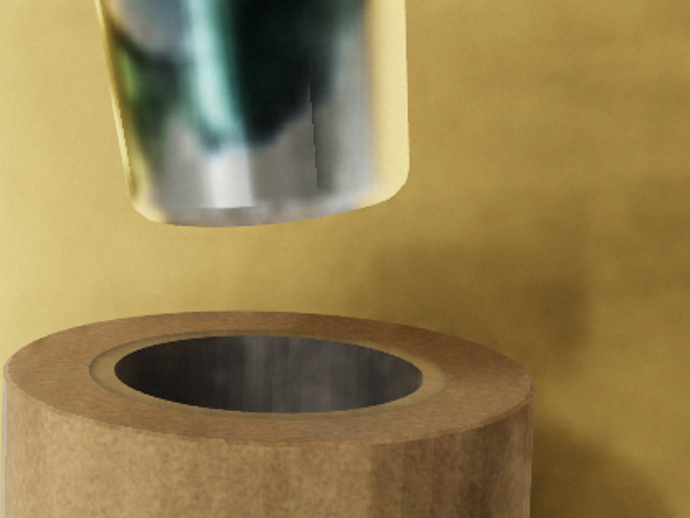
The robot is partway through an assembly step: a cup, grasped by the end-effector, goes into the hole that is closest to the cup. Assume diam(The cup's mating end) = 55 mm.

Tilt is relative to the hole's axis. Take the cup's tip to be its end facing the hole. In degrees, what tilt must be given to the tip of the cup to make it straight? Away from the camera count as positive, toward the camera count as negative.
+3°
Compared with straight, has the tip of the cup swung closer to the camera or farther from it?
closer
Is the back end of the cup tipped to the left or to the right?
left
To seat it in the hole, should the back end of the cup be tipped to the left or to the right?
right
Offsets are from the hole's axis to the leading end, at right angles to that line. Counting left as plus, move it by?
-0.6 mm
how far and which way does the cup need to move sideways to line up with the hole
0.6 mm right
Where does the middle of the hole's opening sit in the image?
[269, 373]
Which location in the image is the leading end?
[271, 205]
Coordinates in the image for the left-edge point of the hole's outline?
[114, 368]
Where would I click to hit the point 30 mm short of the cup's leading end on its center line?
[255, 43]
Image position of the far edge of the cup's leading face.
[272, 183]
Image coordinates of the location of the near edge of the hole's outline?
[267, 413]
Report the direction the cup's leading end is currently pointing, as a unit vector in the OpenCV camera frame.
[0.10, 0.97, 0.22]
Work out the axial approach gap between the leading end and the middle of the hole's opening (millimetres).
31.8 mm
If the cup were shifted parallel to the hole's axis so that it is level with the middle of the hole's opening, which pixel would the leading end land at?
[265, 372]
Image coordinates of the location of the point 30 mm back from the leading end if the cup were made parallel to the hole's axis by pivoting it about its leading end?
[276, 43]
